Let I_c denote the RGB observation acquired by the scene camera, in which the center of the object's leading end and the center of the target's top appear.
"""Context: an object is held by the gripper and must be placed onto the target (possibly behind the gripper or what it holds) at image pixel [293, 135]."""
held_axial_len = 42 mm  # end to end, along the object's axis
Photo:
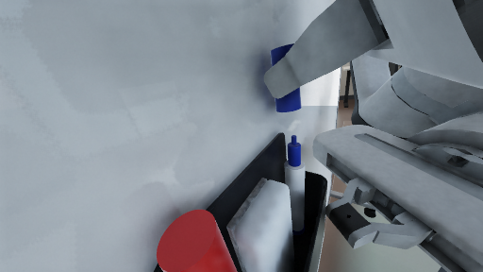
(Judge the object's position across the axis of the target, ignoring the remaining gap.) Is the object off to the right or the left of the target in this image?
The left
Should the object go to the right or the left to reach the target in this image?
The right
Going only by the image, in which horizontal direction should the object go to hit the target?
Rightward
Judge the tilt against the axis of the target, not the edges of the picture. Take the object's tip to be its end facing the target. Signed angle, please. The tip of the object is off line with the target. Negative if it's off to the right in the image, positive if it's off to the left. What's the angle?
-2°
